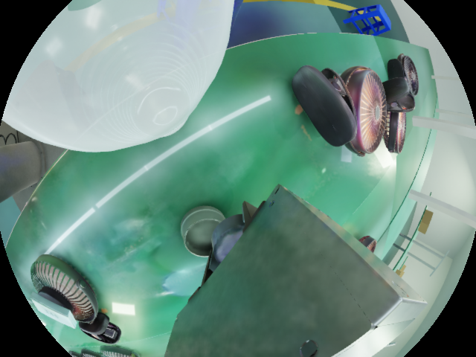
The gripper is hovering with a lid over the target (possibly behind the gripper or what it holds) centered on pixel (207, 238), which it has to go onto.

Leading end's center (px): [239, 237]
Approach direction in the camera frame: [-0.34, -0.26, 0.91]
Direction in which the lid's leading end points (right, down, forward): [-0.23, -0.31, 0.92]
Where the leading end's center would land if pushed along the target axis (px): [233, 227]
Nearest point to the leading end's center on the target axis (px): [211, 250]
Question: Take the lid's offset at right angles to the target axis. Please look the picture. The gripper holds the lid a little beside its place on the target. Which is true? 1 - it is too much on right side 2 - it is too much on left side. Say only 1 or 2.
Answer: 1
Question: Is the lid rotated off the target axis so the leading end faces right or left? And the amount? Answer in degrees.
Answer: Right, 7°
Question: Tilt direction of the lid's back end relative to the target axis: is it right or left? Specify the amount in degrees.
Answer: Left, 7°
